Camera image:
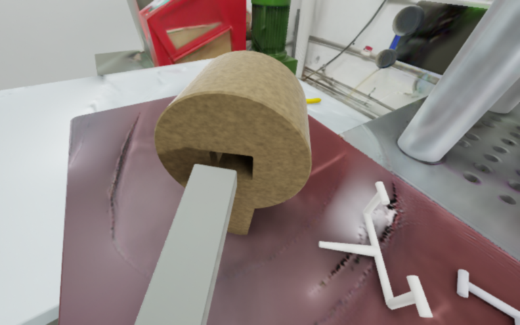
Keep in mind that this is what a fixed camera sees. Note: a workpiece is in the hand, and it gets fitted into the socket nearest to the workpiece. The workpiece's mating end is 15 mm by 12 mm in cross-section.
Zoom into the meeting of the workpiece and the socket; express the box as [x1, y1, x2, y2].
[90, 65, 350, 325]
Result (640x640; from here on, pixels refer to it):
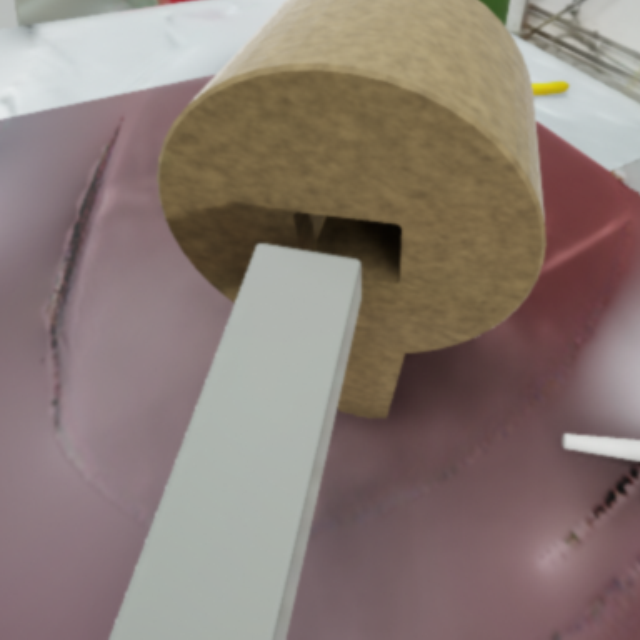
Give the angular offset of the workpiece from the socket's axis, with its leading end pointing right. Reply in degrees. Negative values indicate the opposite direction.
-3
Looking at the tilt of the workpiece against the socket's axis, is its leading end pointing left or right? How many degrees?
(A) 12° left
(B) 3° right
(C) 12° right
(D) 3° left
D
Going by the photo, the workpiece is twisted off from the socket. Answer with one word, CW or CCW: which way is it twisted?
CW
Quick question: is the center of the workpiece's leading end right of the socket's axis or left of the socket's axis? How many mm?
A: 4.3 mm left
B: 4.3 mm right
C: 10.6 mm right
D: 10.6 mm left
A
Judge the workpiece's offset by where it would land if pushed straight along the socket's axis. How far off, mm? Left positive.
4.3 mm
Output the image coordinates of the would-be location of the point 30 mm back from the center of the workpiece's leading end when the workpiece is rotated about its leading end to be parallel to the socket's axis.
(234, 478)
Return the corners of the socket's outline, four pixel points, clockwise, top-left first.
(292, 211), (401, 224), (399, 284), (303, 271)
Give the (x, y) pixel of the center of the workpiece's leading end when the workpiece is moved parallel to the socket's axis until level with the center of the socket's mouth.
(327, 232)
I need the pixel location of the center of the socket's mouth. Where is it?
(349, 249)
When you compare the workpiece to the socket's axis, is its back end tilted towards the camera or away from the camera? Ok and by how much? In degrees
away, 12°
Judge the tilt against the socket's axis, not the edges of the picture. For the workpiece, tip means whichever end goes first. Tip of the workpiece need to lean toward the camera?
No
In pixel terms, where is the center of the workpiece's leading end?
(313, 269)
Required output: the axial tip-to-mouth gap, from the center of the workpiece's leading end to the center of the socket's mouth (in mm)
8.0 mm
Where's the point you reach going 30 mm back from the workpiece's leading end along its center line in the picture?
(248, 492)
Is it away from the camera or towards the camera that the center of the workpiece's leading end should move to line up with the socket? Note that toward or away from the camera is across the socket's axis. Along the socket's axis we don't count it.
away
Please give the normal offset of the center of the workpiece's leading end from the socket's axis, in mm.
4.8 mm
